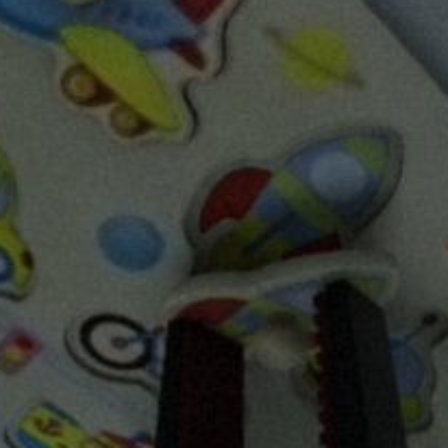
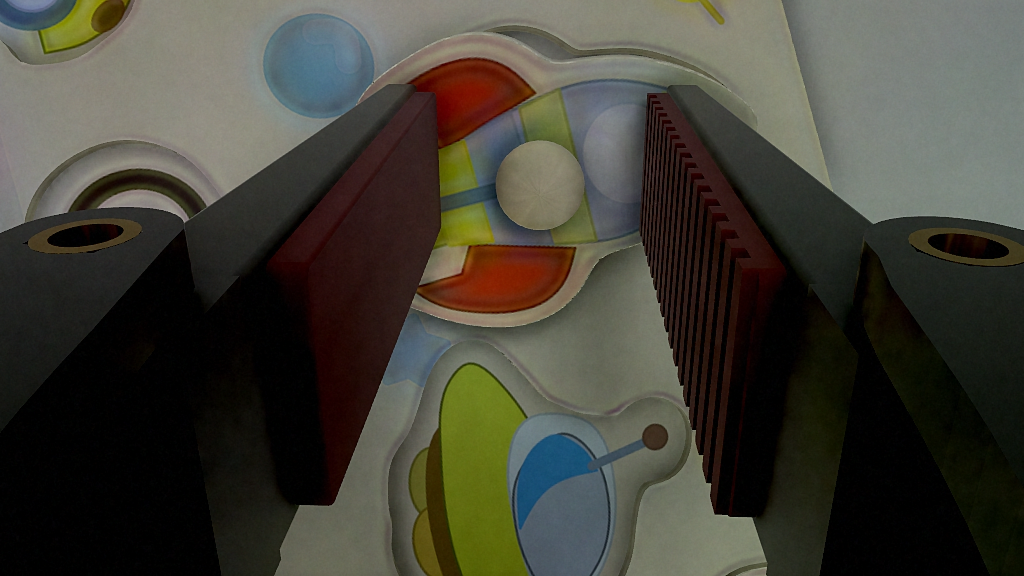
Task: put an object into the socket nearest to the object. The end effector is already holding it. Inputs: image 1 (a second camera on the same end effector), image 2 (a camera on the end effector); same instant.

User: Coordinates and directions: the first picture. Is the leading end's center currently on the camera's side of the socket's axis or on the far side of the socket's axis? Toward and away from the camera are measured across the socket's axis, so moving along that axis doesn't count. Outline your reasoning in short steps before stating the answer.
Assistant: The first picture: leading end at (272, 306), socket at (289, 222)
The second picture: leading end at (522, 176), socket at (553, 148)
Let g be the gap along the axis, d the offset away from the first picture's camera, and s the offset to the right in the first picture
s ≈ -3.6 mm
In the first picture it looks 20.7 mm out along the axis: 0.53 g + 0.85 d + 0.02 s = 20.7
In the second picture it looks -6.6 mm out along the axis: 0.27 g - 0.93 d + 0.25 s = -6.6
Solving: g = 20.0 mm, d = 11.9 mm
Answer: far side

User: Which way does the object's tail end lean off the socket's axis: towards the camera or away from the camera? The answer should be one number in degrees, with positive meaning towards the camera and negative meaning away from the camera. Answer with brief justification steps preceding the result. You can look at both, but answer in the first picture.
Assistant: If it were straight, the object would be seen about 41° from end-on
It's seen about 65° from end-on
Its tail end leans 65 - 41 = 24° away from the camera, so its leading end points towards the camera
Answer: -24
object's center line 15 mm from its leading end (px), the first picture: (271, 363)
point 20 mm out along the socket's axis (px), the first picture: (288, 267)
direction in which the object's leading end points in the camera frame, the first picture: [0.00, -0.78, 0.63]
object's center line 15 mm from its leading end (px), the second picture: (518, 200)
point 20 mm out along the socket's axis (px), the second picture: (578, 125)
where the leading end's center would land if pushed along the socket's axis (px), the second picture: (504, 193)
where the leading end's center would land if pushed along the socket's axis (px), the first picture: (274, 258)
